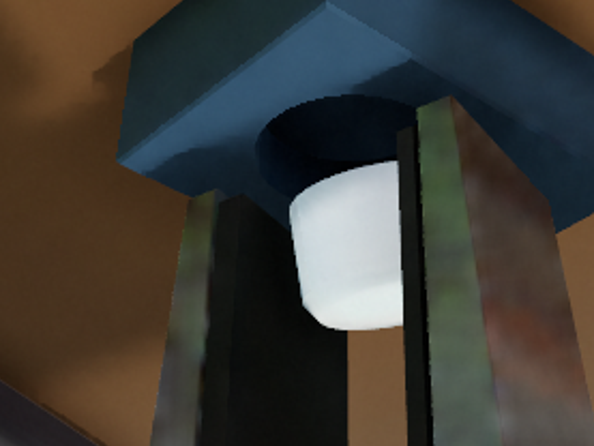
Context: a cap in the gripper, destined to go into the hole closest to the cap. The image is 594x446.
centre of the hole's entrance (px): (352, 156)
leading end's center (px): (381, 196)
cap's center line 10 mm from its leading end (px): (396, 278)
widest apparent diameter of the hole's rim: 195 px
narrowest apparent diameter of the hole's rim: 115 px
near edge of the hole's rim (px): (350, 94)
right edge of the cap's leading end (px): (472, 181)
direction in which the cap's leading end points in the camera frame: [-0.18, -0.86, 0.48]
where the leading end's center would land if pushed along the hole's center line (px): (380, 153)
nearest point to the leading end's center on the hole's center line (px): (352, 198)

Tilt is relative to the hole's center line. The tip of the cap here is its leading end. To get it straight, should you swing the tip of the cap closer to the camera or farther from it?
farther

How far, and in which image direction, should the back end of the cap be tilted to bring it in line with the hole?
9° to the left

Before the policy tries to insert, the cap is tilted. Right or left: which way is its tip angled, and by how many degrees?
Left, 9 degrees
